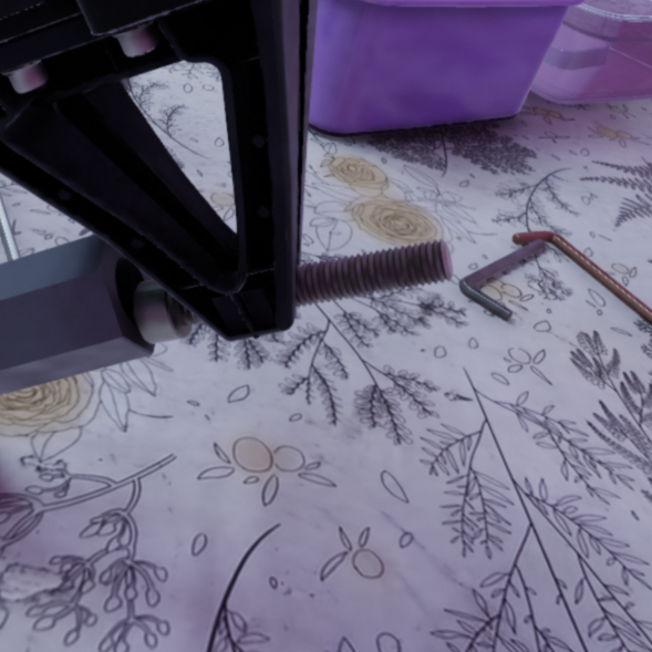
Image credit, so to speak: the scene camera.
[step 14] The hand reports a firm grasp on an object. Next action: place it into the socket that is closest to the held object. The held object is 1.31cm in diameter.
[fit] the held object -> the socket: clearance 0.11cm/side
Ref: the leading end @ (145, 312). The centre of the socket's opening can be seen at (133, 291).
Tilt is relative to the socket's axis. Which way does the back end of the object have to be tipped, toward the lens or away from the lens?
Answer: Away from the lens
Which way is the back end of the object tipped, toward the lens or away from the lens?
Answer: Toward the lens
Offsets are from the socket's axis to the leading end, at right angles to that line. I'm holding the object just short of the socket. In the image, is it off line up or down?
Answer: down
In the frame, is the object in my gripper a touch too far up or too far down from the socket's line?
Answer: down
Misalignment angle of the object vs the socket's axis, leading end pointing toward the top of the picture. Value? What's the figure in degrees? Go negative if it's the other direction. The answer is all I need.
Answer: 5.1
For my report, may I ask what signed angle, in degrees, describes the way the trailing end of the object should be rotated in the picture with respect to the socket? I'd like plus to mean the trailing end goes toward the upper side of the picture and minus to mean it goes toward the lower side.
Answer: +5.1°
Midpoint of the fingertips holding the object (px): (262, 313)
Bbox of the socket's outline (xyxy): [115, 256, 150, 327]
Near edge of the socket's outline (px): (118, 295)
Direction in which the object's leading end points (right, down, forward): [-0.92, 0.18, 0.34]
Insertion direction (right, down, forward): [-0.92, 0.27, 0.30]
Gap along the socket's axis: 1 mm
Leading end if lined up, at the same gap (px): (138, 290)
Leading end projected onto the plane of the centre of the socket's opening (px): (140, 314)
